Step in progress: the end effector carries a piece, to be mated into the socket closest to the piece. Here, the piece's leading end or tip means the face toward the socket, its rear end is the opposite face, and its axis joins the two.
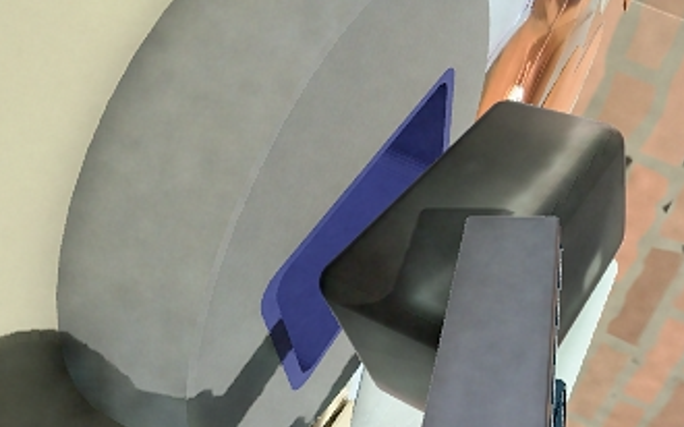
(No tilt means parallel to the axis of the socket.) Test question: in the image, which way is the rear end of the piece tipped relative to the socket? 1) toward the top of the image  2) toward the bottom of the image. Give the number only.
1
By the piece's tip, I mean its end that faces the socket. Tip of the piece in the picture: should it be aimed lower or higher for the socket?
higher
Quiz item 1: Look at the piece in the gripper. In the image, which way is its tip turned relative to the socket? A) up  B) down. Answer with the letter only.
B
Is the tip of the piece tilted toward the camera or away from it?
away
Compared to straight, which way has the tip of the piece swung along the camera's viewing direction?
Away from the camera
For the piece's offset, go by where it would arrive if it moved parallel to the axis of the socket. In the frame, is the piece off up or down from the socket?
up
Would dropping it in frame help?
Yes
